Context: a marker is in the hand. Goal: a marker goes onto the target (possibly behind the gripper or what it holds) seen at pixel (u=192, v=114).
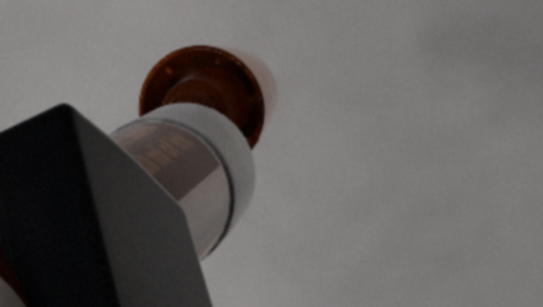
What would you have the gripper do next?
Move the marker 1.5 mm left and 6.3 mm toward the top of the picture. Then push it straight on.
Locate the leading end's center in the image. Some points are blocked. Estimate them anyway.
(186, 172)
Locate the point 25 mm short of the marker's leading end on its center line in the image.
(137, 210)
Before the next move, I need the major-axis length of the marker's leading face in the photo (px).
142 px
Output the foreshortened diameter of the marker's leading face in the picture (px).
135 px
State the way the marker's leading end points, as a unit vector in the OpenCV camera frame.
[0.26, -0.03, 0.97]
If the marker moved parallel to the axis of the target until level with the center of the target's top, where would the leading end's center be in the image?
(203, 161)
